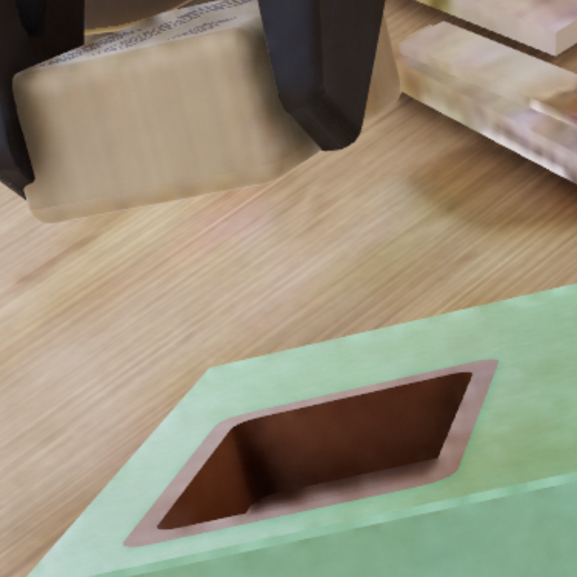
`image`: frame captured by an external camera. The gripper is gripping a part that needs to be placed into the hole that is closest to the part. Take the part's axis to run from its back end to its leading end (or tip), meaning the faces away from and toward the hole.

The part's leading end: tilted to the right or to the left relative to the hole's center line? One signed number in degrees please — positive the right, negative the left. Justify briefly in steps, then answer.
Leading end at (228, 161)
10 mm back along its center line: (203, 58)
If it were straight, that would be at (201, 58)
The difference has a component of 2.0 px to the right
At about 10.71 px/mm, that's 2.0 / 10.71 = 0.2 mm
Its back end leans asin(0.2 / 10) = 1° that way, so its leading end points to the left
So: -1

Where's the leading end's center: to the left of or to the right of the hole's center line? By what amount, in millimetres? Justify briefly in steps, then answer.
Leading end at (228, 161), hole at (324, 445)
Gap along the axis ≈ 28.5 mm
Pushed straight in, it lands at (307, 450)
Its miss has a component of 18.0 px to the left
Scale that way ≈ 10.51 px/mm
Offset = 18.0 / 10.51 = 1.7 mm
So: Left, 1.7 mm

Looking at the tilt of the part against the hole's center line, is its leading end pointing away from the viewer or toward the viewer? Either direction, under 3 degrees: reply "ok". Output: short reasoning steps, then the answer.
If it were straight, the part would be seen about 85° from end-on
It's seen about 83° from end-on
Its back end leans 85 - 83 = 2° toward the viewer, so its leading end points away from the viewer
So: ok

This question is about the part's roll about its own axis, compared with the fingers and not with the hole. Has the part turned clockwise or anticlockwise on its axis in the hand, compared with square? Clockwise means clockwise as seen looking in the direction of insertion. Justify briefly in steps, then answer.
Across its leading end, its midline runs from (112, 184) to (350, 138)
Square in the fingers, that would run from (106, 187) to (354, 135)
So it's rolled about 8° clockwise
So: Clockwise

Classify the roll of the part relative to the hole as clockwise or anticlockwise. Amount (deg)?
Clockwise, 10 degrees
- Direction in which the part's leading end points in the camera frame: [0.24, 0.96, 0.15]
